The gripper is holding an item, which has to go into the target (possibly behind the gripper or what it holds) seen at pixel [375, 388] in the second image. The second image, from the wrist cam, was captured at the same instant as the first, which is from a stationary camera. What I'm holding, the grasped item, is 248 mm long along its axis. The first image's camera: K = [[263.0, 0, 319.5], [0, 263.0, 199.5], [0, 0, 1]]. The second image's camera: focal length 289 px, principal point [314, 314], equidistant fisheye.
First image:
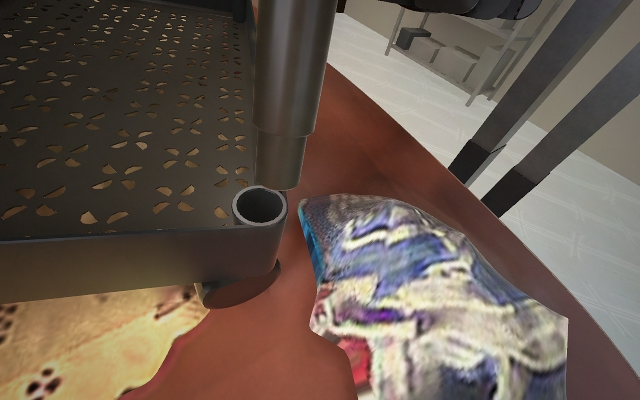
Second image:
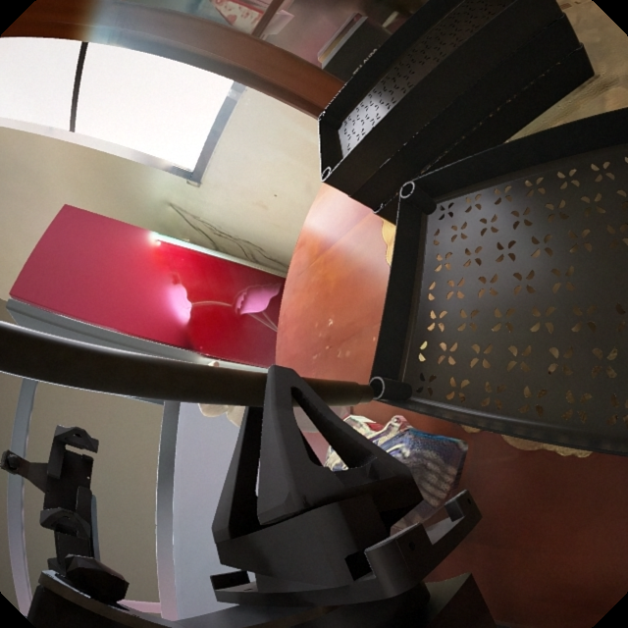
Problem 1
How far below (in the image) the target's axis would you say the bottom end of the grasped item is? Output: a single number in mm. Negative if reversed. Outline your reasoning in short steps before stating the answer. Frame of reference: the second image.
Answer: Leading end at [366, 393], target at [375, 388]
Gap along the axis ≈ 9.6 mm
Pushed straight in, it lands at [376, 395]
Its miss has a component of 6.8 px toward the bottom of the picture
Scale that way ≈ 1.36 px/mm
Offset = 6.8 / 1.36 = 5.0 mm
Answer: 5.0
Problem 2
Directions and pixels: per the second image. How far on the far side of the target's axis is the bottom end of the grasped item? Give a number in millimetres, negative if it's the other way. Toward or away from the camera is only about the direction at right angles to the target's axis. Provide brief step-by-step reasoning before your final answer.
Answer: The second image: leading end at [366, 393], target at [375, 388]
The first image: leading end at [277, 179], target at [260, 204]
Let g be the gap along the axis, d the offset away from the second image's camera, and s the offset downward in the second image
s ≈ 5.0 mm
In the second image it looks 5.8 mm out along the axis: 0.71 g + 0.7 d - 0.01 s = 5.8
In the first image it looks 7.9 mm out along the axis: 0.64 g - 0.75 d + 0.15 s = 7.9
Solving: g = 9.6 mm, d = -1.4 mm
Answer: -1.4
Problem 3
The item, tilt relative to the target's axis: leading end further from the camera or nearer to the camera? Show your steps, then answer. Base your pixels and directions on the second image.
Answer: Leading end at [366, 393]
50 mm back along its center line: [318, 392]
If it were straight, that would be at [306, 384]
The difference has a component of 10.9 px nearer to the camera
At about 0.91 px/mm, that's 10.9 / 0.91 = 12.0 mm
Its rear end leans asin(12.0 / 50) = 14° that way, so its leading end points further from the camera
Answer: further
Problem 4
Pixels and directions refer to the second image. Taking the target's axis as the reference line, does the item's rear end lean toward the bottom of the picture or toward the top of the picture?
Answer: down
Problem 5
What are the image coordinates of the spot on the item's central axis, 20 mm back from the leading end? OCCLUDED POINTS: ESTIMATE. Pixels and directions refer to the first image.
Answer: [284, 115]
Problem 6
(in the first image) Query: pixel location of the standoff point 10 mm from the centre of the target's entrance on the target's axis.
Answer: [261, 182]
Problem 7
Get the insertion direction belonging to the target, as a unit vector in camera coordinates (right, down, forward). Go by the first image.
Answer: [-0.21, 0.66, 0.73]
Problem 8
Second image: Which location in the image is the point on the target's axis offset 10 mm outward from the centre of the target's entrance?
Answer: [366, 386]
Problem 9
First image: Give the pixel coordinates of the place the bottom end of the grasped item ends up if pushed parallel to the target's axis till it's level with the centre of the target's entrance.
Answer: [274, 200]
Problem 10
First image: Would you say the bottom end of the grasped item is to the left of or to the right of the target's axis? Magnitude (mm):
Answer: right, 4.6 mm
